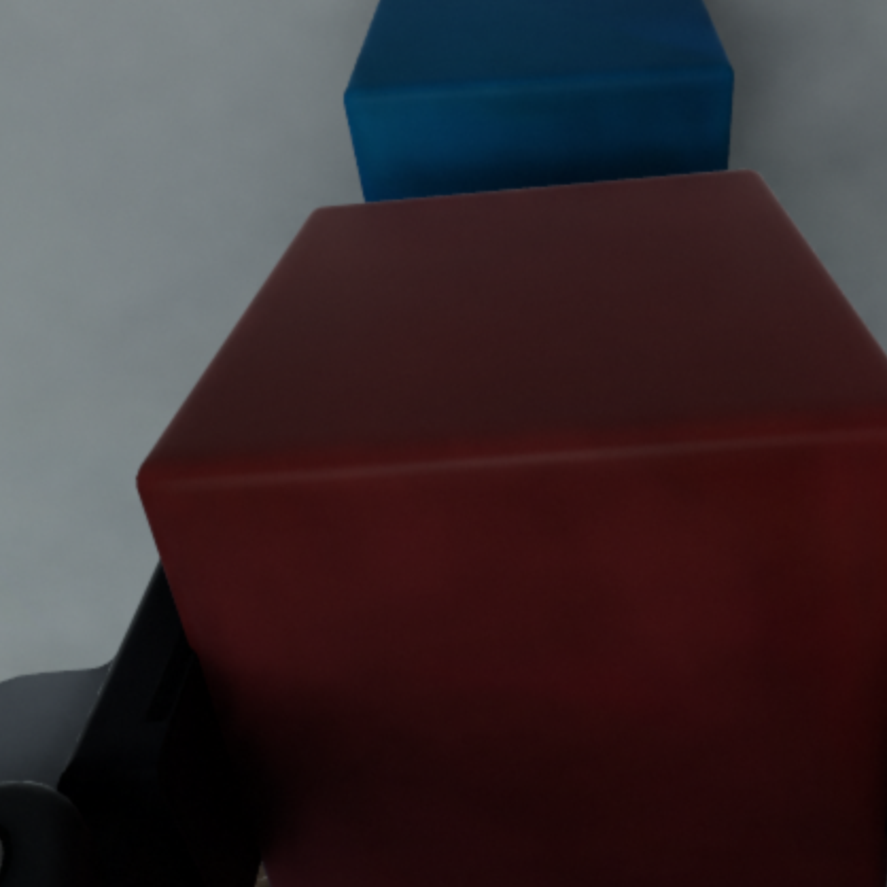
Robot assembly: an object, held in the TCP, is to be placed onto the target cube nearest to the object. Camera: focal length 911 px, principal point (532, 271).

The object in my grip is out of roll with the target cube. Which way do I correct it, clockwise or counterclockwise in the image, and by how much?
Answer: Clockwise, by 2°.
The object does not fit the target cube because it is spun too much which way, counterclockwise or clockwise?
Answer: counterclockwise
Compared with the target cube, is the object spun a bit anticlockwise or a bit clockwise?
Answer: anticlockwise
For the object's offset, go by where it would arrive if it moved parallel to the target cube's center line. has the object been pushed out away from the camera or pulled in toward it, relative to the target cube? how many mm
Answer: pushed out away from the camera, 2 mm
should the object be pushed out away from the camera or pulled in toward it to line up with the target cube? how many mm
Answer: pulled in toward the camera, 2 mm
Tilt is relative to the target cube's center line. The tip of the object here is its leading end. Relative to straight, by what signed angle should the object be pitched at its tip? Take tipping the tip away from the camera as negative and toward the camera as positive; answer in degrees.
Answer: +13°
